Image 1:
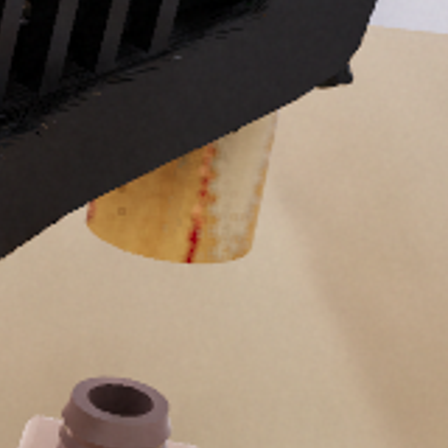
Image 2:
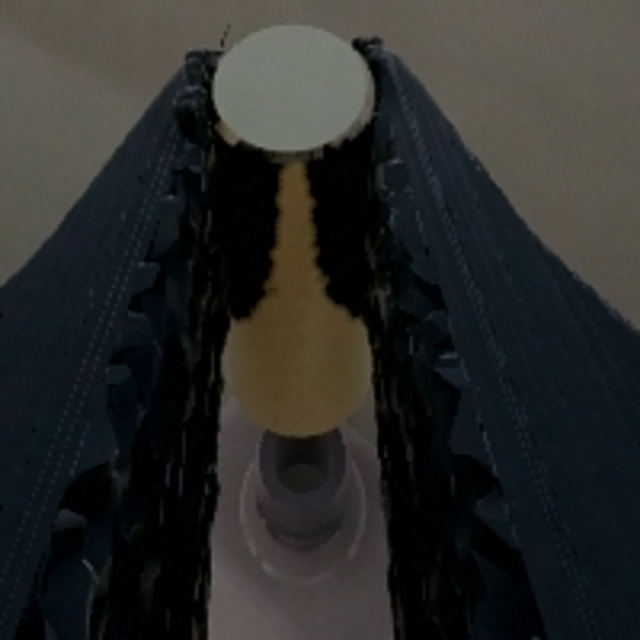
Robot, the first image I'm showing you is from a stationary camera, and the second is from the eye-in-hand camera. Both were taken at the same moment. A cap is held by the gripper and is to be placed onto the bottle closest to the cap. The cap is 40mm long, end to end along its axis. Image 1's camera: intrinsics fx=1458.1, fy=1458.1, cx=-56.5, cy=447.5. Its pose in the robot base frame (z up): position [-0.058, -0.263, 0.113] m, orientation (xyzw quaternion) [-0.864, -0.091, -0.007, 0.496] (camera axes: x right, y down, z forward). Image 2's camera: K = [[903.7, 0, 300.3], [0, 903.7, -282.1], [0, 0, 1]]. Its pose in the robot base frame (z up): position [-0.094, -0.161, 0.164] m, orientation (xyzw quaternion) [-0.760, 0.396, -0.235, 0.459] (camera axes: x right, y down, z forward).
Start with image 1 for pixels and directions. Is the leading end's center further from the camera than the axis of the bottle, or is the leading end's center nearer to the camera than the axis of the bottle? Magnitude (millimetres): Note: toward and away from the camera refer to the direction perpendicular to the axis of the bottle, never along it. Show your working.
Image 1: leading end at (168, 230), bottle at (120, 399)
Image 2: leading end at (300, 347), bottle at (302, 457)
Let g be the gap along the axis, d the offset away from image 1's camera, and s the offset to the right in image 1
s ≈ 1.5 mm
In image 1 it looks 16.7 mm out along the axis: 0.89 g + 0.46 d = 16.7
In image 2 it looks -0.1 mm across the axis (right is positive): -0.78 d + 0.62 s = -0.1
Solving: g = 18.1 mm, d = 1.3 mm
Final answer: Further, 1.3 mm
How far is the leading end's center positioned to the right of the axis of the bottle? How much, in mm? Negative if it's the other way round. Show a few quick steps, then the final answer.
Leading end at (168, 230), bottle at (120, 399)
Gap along the axis ≈ 18.2 mm
Pushed straight on, it lands at (136, 396)
Its miss has a component of 15.0 px to the right
Scale that way ≈ 9.92 px/mm
Offset = 15.0 / 9.92 = 1.5 mm
Final answer: +1.5
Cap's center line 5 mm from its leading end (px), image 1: (178, 180)
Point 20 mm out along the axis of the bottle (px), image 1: (155, 214)
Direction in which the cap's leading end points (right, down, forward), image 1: [-0.10, 0.86, 0.49]
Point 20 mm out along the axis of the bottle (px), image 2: (301, 359)
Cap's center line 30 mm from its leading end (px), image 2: (292, 157)
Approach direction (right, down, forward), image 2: [0.01, 0.88, 0.47]
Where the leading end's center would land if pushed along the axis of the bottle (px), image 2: (301, 436)
